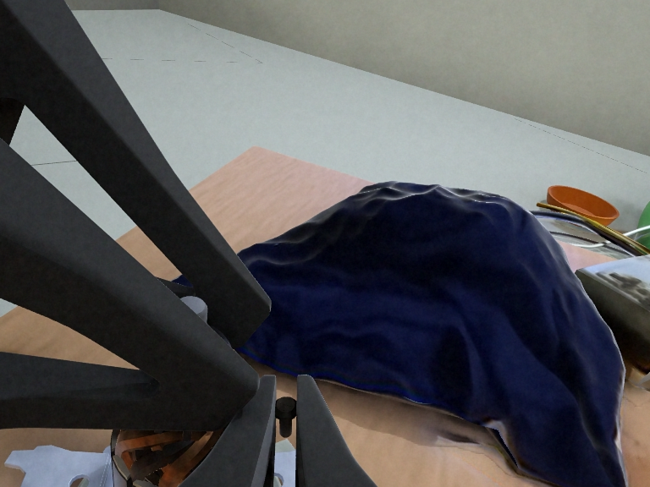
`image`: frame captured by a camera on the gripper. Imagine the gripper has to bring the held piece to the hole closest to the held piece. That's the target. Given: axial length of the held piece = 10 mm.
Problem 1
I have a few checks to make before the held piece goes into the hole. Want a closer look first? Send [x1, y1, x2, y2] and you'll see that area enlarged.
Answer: [210, 357, 340, 487]
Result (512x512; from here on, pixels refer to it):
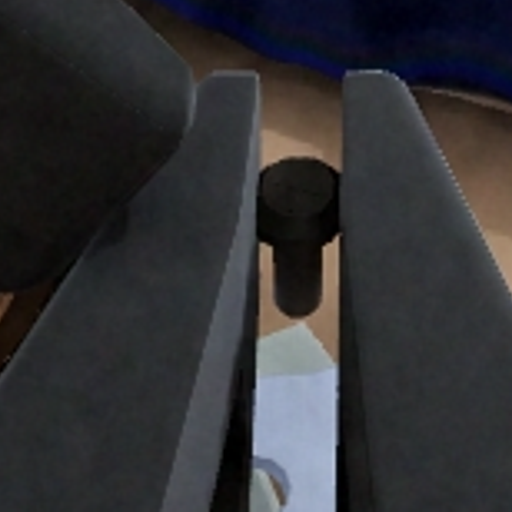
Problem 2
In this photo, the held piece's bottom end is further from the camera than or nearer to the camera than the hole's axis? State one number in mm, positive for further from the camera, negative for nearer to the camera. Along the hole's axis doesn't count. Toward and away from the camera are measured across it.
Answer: -2.4
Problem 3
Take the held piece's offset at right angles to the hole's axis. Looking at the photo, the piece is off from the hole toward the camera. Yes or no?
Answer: Yes
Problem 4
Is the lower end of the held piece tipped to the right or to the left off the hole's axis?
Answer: Right
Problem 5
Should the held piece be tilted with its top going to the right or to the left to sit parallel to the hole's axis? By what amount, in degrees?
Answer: Right, 8°
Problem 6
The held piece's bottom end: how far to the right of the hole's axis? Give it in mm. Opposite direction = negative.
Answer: 0.0
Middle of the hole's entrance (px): (255, 487)
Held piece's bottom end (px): (298, 301)
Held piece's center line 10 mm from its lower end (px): (297, 185)
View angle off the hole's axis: 31°
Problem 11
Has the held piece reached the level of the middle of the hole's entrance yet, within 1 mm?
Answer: No
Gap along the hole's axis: 22.4 mm
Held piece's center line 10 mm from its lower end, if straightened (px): (324, 186)
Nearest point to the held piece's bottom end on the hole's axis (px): (307, 266)
